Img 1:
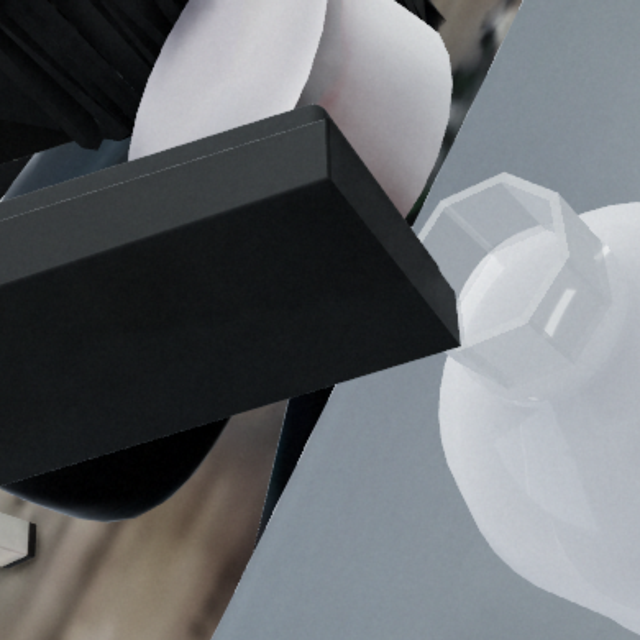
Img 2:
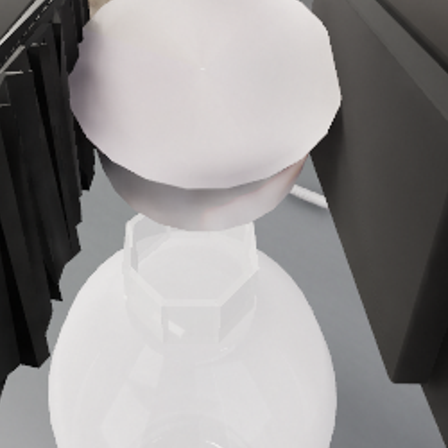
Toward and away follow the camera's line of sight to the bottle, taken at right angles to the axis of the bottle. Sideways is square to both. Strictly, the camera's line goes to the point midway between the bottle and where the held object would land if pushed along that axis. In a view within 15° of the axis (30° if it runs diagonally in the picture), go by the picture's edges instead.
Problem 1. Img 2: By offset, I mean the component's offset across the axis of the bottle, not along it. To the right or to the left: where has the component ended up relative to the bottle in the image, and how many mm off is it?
To the right, 1.8 mm
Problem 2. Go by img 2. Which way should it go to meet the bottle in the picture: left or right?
Left
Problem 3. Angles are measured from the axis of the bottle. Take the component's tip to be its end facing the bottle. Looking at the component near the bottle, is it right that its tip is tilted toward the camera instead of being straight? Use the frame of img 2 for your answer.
No
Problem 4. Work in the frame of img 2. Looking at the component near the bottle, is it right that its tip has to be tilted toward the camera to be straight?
Yes
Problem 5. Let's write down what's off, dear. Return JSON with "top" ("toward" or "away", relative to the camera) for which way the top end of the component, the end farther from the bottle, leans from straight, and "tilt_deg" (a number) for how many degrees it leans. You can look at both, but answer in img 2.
{"top": "toward", "tilt_deg": 15.2}
